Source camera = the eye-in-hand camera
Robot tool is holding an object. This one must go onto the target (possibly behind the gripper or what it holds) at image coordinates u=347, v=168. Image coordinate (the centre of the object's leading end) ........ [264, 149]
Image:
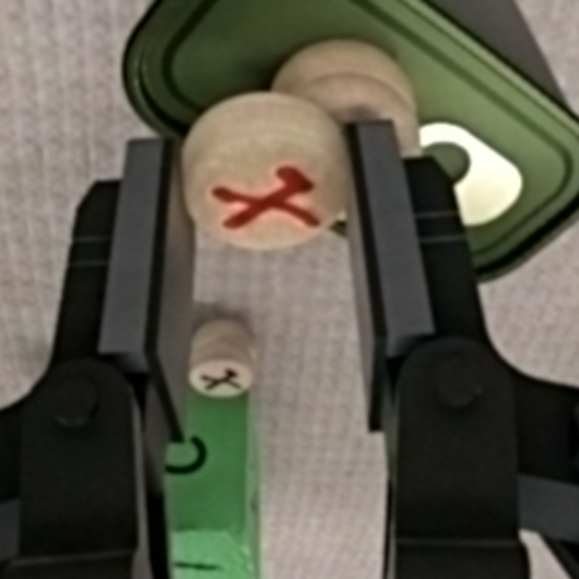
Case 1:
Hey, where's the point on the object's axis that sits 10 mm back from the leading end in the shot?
[266, 198]
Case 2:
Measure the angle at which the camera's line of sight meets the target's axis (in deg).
40.8
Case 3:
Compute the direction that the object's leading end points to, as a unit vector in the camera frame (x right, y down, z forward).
[0.04, -0.75, 0.66]
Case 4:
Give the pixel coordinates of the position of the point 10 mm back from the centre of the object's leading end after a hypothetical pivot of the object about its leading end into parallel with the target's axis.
[266, 194]
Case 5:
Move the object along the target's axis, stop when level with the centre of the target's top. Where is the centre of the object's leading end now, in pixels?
[264, 141]
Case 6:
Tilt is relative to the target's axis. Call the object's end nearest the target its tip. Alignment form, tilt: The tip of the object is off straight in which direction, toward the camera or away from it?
The tip is off straight by 4.9° toward the camera.
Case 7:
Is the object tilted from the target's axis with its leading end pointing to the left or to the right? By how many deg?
0.9° right
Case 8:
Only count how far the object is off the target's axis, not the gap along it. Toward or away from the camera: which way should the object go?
Away from the camera
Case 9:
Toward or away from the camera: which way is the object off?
Toward the camera
